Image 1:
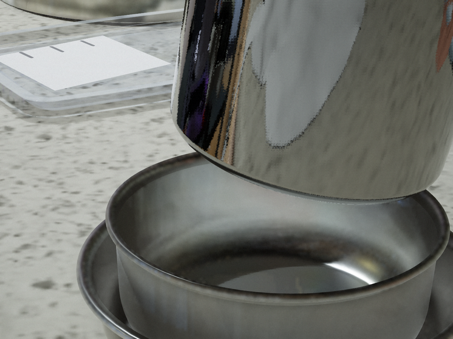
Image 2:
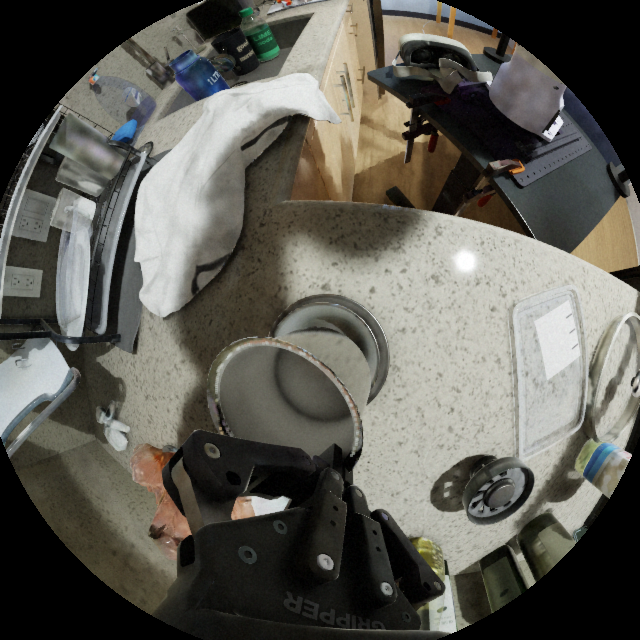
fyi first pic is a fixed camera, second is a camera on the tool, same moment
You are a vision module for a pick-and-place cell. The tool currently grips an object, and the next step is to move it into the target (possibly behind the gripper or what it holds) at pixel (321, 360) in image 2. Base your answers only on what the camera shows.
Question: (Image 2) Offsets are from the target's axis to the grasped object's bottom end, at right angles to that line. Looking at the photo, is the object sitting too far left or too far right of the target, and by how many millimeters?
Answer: Too far right, 3.8 mm
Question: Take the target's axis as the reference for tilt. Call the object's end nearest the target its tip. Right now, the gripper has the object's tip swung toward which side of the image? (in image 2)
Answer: Right
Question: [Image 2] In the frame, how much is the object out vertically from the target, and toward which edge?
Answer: 10.2 mm, toward the bottom edge
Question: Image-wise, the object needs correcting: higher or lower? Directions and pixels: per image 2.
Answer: Higher
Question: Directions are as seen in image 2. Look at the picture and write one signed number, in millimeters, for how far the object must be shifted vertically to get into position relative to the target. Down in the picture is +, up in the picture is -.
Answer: -10.2 mm
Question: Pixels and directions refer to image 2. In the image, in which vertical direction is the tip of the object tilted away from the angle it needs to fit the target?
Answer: Up
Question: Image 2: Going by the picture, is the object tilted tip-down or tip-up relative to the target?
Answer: tip-up
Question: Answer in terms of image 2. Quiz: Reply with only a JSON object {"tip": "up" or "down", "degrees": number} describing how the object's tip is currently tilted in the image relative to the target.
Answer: {"tip": "up", "degrees": 8}
